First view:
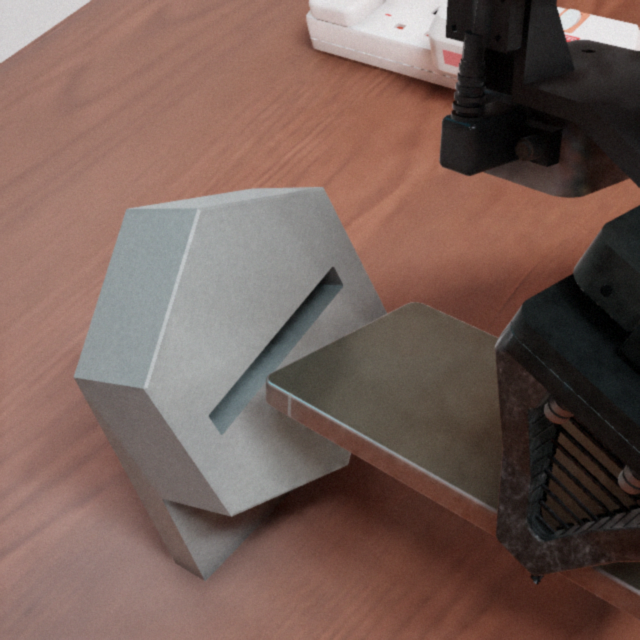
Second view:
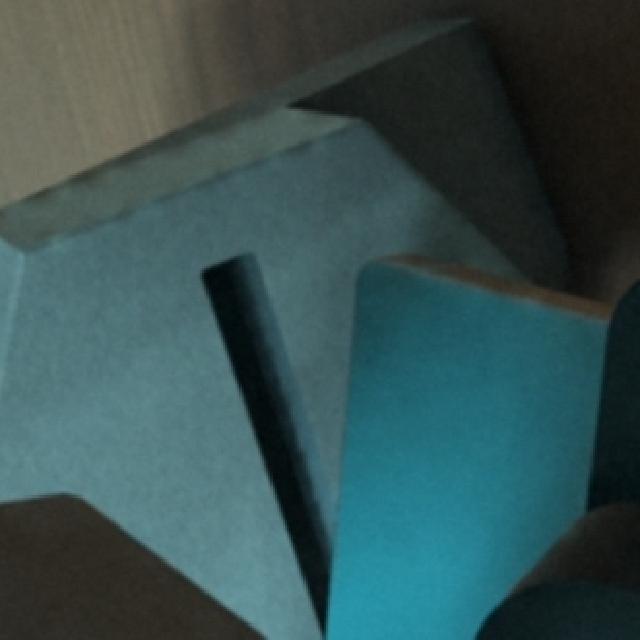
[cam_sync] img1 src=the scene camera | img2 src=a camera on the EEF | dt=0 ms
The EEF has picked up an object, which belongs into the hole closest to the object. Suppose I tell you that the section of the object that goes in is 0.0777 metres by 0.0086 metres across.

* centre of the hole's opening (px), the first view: [279, 346]
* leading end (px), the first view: [341, 346]
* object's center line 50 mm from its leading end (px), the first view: [458, 406]
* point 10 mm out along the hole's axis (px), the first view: [300, 349]
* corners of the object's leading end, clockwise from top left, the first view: [262, 375], [412, 299], [410, 320], [262, 398]
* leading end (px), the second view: [355, 494]
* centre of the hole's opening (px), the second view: [296, 471]
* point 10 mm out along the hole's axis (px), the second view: [319, 488]
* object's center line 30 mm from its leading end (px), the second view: [497, 558]
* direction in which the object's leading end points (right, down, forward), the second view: [-0.69, -0.19, 0.69]
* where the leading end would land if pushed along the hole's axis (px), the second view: [292, 450]
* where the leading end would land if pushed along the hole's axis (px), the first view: [286, 340]
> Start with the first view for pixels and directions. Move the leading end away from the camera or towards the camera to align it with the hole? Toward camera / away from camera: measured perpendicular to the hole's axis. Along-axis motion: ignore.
towards
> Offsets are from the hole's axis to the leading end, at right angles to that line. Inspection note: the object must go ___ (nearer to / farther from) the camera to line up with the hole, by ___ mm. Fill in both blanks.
Nearer to, 3.0 mm
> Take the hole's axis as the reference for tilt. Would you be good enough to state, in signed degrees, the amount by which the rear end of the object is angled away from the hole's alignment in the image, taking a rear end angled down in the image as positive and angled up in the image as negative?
+17°
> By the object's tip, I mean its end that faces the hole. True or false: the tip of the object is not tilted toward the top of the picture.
False
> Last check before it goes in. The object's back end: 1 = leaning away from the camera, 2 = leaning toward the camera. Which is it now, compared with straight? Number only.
1
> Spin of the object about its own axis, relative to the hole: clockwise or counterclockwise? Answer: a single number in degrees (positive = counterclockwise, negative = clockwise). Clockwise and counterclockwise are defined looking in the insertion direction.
-21
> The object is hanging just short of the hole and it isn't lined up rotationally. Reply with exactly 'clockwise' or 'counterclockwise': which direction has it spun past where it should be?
clockwise
